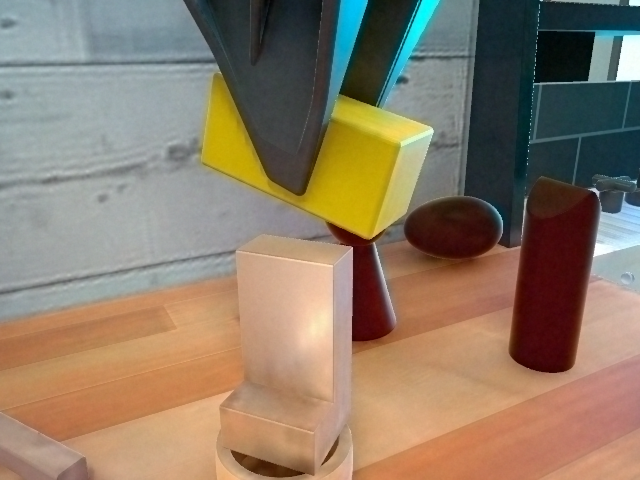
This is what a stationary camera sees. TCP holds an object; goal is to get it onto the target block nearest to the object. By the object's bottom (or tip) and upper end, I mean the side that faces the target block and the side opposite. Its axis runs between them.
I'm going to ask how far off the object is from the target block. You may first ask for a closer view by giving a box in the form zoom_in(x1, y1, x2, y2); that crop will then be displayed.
zoom_in(160, 70, 470, 380)
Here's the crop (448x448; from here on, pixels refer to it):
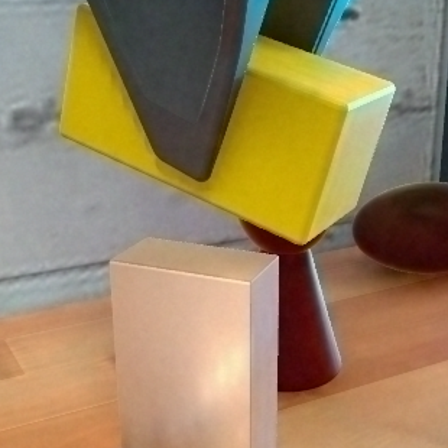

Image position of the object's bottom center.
[207, 172]

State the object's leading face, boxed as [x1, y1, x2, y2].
[55, 113, 356, 249]

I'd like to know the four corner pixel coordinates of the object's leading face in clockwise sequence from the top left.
[55, 135], [134, 113], [356, 209], [302, 249]

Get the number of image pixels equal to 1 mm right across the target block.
5.2

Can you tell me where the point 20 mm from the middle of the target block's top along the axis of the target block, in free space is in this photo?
[190, 156]

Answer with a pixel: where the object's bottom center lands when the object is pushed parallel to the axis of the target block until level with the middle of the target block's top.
[208, 223]

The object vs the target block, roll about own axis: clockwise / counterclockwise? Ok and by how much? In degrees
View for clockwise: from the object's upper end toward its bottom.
6° clockwise

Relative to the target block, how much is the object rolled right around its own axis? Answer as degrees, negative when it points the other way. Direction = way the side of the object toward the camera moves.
-6

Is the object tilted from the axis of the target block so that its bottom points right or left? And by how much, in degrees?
13° left

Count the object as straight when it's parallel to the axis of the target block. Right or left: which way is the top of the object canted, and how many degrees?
Right, 13 degrees

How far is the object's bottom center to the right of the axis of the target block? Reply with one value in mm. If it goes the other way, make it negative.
+3.2

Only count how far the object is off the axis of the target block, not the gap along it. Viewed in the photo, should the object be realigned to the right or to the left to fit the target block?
Left

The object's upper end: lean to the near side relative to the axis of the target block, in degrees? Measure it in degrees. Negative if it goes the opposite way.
+8

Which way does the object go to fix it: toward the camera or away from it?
Toward the camera, 21.0 mm.

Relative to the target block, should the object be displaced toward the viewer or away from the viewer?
Toward the viewer

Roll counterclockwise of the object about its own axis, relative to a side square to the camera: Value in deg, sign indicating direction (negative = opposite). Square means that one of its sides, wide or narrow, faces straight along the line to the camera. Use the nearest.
-26
